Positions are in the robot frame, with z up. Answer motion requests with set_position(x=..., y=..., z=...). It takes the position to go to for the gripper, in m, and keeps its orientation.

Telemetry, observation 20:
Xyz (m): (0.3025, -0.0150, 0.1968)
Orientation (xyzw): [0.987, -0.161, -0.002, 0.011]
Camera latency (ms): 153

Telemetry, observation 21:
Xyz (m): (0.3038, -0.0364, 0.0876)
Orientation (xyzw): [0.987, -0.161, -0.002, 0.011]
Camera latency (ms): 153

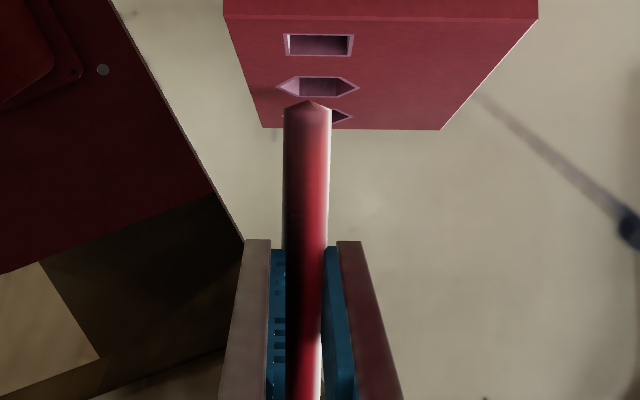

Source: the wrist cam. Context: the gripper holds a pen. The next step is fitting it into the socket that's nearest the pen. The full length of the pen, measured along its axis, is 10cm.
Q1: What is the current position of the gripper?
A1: (0.3038, -0.0364, 0.0876)
